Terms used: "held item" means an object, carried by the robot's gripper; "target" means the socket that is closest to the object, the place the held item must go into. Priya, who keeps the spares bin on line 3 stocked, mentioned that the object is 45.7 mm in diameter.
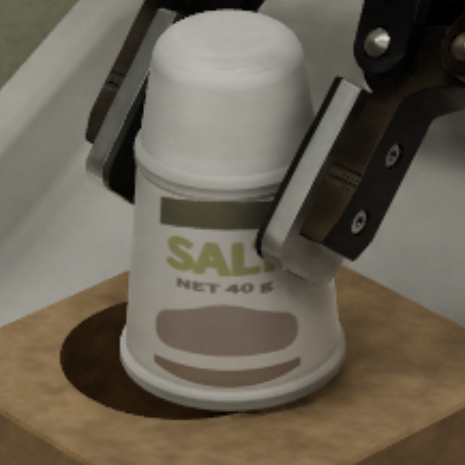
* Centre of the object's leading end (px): [232, 351]
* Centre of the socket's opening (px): [182, 355]
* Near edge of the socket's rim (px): [181, 419]
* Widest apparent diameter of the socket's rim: 245 px
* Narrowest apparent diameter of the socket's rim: 125 px
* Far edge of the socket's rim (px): [183, 294]
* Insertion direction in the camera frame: [0.00, 0.86, 0.52]
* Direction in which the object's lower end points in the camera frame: [0.02, 0.85, 0.53]
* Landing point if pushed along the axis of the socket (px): [232, 357]
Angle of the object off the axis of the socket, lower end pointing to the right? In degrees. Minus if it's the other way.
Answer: 1
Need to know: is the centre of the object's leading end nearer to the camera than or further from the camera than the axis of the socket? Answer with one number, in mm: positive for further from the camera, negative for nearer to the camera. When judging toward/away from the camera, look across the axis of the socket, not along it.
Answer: -0.9
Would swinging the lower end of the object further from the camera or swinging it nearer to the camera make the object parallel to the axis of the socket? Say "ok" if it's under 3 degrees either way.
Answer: ok
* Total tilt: 2 degrees
